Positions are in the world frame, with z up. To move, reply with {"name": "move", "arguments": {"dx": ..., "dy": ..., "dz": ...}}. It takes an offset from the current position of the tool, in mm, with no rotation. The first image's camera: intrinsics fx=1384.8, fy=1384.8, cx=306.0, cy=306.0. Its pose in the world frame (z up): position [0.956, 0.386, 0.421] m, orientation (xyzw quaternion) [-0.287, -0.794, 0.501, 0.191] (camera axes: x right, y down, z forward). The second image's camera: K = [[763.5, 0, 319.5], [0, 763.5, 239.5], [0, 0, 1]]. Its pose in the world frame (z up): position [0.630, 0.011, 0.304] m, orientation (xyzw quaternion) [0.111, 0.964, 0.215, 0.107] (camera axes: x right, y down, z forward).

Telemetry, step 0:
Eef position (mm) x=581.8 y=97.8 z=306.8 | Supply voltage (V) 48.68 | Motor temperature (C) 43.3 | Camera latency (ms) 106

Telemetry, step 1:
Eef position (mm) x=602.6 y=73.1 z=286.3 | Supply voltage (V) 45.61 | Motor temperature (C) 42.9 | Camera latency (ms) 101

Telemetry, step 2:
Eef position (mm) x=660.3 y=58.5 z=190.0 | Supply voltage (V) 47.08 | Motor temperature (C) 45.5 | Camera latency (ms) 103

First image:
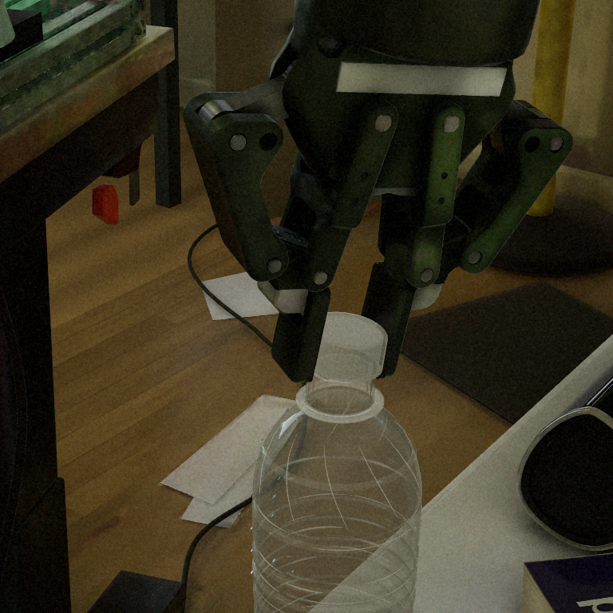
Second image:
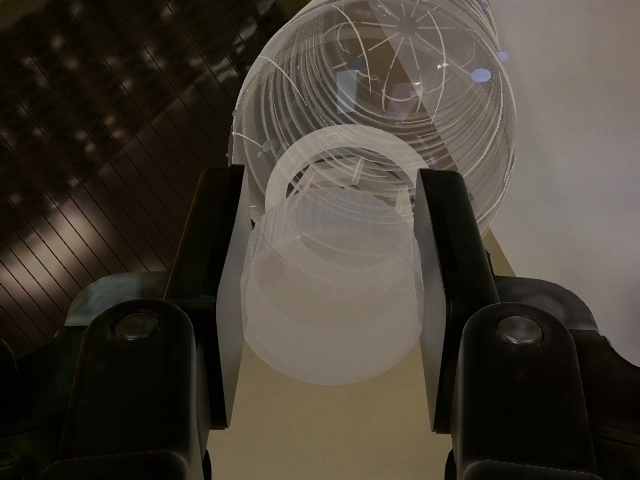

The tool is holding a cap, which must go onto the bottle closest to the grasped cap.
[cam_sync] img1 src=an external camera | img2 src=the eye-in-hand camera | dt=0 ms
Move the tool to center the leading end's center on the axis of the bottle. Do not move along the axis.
{"name": "move", "arguments": {"dx": -1.8, "dy": -2.4, "dz": 0.0}}

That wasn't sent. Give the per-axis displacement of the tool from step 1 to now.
x=57.7 y=-14.6 z=-96.3

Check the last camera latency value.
103 ms
